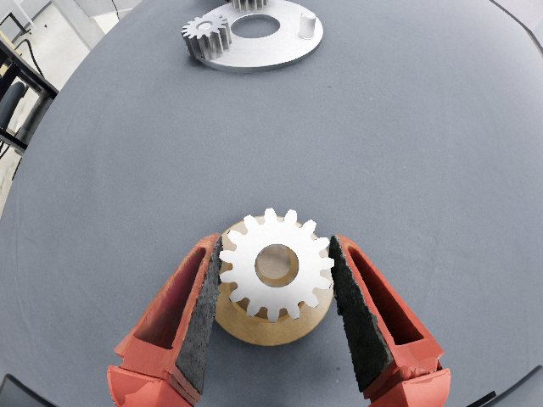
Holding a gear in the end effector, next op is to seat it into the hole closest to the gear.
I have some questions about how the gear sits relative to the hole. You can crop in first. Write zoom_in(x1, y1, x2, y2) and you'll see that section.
zoom_in(170, 180, 370, 380)
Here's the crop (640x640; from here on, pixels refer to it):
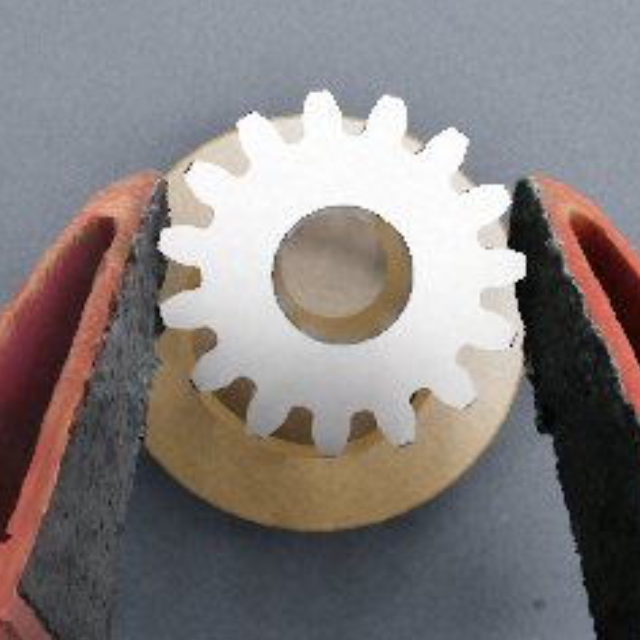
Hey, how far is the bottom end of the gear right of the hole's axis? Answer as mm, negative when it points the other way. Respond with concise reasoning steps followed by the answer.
Leading end at (334, 265), hole at (313, 326)
Gap along the axis ≈ 23.9 mm
Pushed straight in, it lands at (334, 266)
Its miss has a component of 20.9 px right
Scale that way ≈ 5.76 px/mm
Offset = 20.9 / 5.76 = 3.6 mm
=> 3.6
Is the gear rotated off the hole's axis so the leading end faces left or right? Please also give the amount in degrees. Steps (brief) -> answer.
Leading end at (334, 265)
20 mm back along its center line: (341, 272)
If it were straight, that would be at (333, 263)
The difference has a component of 7.3 px right
At about 8.53 px/mm, that's 7.3 / 8.53 = 0.9 mm
Its back end leans asin(0.9 / 20) = 3° that way, so its leading end points left
=> Left, 3°
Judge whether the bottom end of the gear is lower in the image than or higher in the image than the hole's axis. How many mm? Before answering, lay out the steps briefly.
Leading end at (334, 265), hole at (313, 326)
Gap along the axis ≈ 23.9 mm
Pushed straight in, it lands at (334, 266)
Its miss has a component of 60.1 px up in the image
Scale that way ≈ 5.68 px/mm
Offset = 60.1 / 5.68 = 10.6 mm
=> Higher, 10.6 mm
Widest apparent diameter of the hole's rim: 272 px
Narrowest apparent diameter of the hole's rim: 265 px
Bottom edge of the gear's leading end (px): (334, 409)
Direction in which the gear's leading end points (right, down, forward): [-0.03, 0.20, 0.98]
